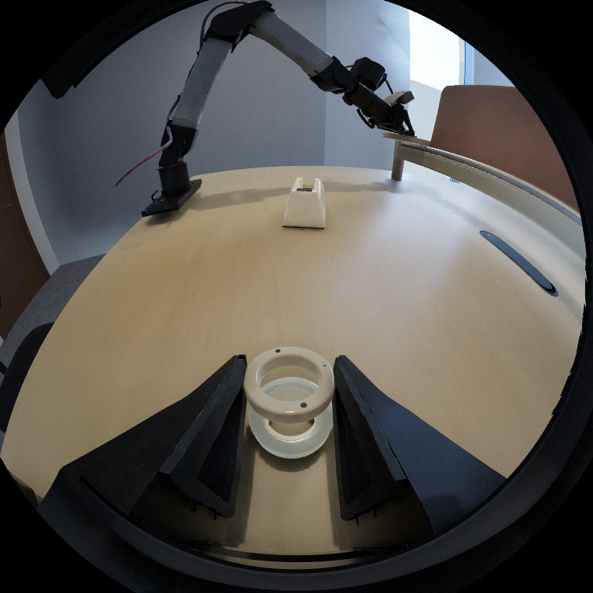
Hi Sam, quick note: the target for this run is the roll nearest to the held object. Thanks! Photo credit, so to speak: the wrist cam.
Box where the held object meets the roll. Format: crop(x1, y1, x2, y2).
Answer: crop(200, 350, 390, 540)
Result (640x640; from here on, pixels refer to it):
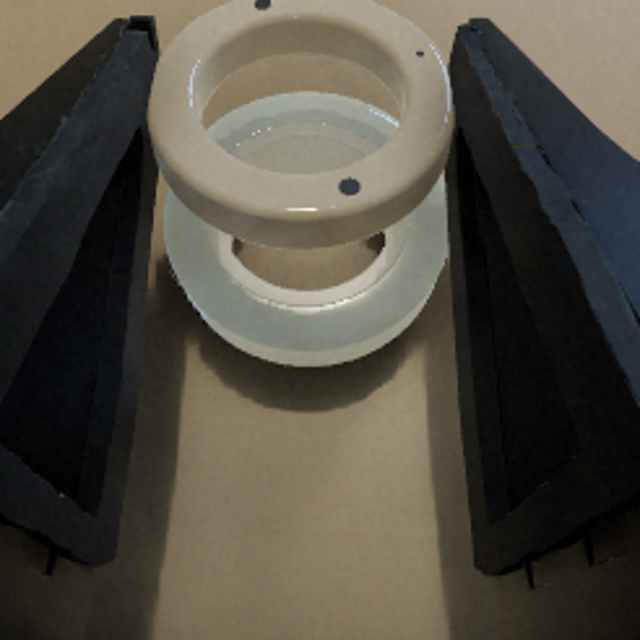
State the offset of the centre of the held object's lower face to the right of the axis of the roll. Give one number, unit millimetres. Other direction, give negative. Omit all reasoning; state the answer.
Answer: -0.1
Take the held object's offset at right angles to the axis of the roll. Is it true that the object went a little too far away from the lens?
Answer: Yes
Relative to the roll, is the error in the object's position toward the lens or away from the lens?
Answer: Away from the lens
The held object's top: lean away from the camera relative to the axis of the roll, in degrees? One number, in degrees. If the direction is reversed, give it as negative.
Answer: 12
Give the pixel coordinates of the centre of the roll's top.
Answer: (306, 210)
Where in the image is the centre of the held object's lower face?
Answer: (301, 127)
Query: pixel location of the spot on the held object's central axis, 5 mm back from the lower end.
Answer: (301, 103)
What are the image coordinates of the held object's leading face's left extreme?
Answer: (154, 129)
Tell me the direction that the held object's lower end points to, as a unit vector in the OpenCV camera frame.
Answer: [-0.01, 0.88, 0.48]
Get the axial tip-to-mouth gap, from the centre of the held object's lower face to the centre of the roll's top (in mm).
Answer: 20.7
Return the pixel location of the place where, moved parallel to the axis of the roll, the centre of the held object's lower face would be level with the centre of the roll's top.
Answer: (305, 187)
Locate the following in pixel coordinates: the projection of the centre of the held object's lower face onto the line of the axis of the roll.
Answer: (303, 153)
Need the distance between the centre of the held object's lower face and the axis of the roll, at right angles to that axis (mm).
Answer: 3.9
